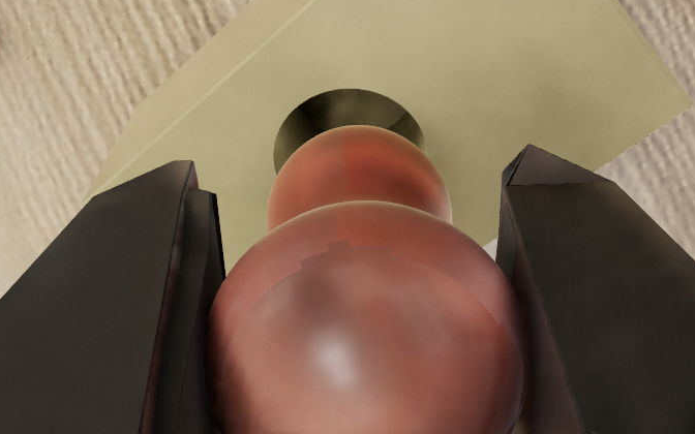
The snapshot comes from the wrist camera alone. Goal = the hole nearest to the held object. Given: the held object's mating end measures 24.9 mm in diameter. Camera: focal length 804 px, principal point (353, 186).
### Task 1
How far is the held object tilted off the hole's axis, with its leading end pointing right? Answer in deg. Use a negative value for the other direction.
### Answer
-1

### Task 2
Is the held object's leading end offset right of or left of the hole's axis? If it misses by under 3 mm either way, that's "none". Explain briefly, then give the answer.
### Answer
Leading end at (358, 205), hole at (350, 159)
Gap along the axis ≈ 22.7 mm
Pushed straight in, it lands at (359, 133)
Its miss has a component of 8.6 px right
Scale that way ≈ 5.93 px/mm
Offset = 8.6 / 5.93 = 1.5 mm
Final answer: none

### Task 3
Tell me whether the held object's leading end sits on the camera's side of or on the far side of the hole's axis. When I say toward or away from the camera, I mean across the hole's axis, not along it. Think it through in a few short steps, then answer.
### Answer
Leading end at (358, 205), hole at (350, 159)
Gap along the axis ≈ 22.7 mm
Pushed straight in, it lands at (359, 133)
Its miss has a component of 26.4 px towards the camera
Scale that way ≈ 5.24 px/mm
Offset = 26.4 / 5.24 = 5.0 mm
Final answer: camera's side

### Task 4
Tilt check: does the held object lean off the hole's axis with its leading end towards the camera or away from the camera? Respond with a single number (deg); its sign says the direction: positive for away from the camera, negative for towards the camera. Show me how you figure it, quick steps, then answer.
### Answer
If it were straight, the held object would be seen about 32° from end-on
It's seen about 16° from end-on
Its tail end leans 32 - 16 = 16° towards the camera, so its leading end points away from the camera
Final answer: 16
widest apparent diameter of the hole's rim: 154 px
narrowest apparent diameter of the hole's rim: 134 px
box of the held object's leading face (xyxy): [274, 123, 441, 283]
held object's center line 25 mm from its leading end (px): (361, 268)
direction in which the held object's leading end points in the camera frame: [-0.01, -0.26, 0.97]
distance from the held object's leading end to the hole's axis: 5.2 mm
